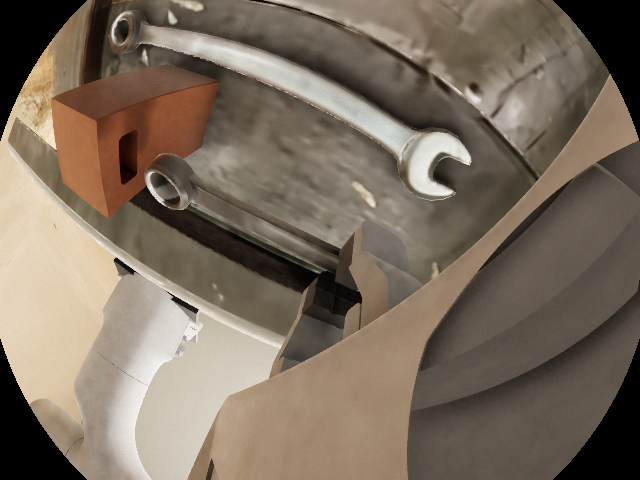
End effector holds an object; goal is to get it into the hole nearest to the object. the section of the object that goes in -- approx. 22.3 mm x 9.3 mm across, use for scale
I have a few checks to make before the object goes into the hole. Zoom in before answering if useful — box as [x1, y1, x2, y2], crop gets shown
[50, 70, 340, 360]
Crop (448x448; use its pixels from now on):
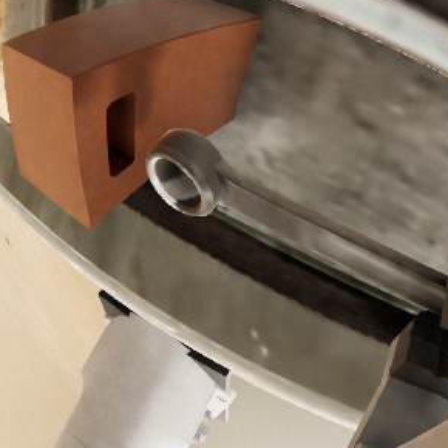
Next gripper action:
Twist the object 12 deg clockwise, as seen from its back end. Then slide it straight in.
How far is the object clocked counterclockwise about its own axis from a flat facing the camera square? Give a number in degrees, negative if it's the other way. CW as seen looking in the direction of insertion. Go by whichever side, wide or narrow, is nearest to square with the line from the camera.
-33
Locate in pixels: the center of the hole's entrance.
x=121, y=136
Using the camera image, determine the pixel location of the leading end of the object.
x=155, y=157
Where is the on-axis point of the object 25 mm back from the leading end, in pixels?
x=230, y=197
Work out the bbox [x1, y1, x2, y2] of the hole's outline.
[105, 90, 135, 180]
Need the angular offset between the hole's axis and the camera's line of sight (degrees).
49
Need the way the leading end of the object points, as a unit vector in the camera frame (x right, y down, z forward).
[-0.88, -0.44, -0.19]
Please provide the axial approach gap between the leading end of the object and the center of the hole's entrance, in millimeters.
14
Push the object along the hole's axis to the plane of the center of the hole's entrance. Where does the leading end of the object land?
x=121, y=137
